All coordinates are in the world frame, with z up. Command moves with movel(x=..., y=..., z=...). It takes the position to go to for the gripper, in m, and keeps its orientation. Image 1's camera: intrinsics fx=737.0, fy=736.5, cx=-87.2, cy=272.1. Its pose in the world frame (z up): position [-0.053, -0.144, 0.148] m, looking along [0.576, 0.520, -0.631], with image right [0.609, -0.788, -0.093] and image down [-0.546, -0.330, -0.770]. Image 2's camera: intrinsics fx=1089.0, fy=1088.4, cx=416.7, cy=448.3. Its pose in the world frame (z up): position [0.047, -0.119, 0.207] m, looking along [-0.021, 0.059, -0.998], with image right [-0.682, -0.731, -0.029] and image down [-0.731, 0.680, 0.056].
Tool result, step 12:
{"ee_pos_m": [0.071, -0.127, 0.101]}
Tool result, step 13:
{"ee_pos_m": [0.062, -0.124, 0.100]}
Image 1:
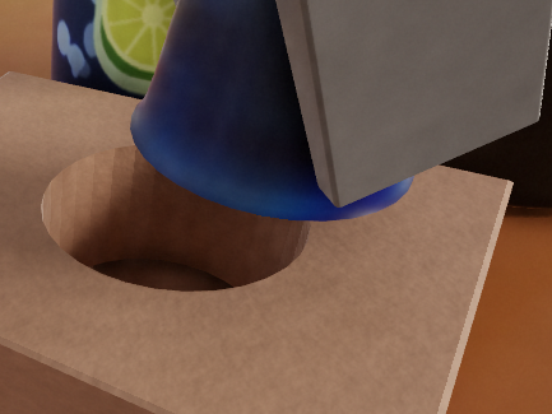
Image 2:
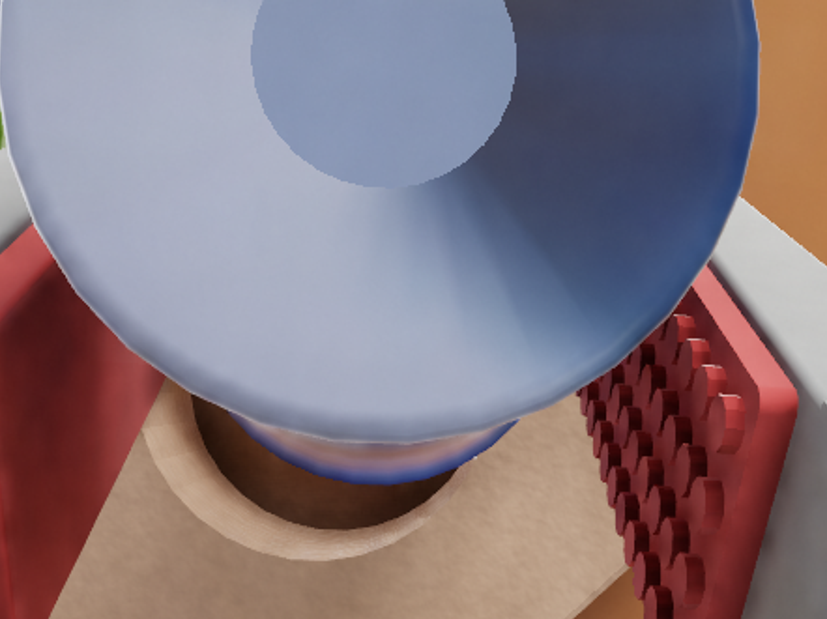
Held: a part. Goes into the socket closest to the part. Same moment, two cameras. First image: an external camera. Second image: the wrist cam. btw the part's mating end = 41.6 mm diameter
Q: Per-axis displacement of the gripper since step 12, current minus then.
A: [-0.009, 0.003, -0.001]

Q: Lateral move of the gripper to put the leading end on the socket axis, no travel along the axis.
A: movel(x=0.062, y=-0.111, z=0.100)
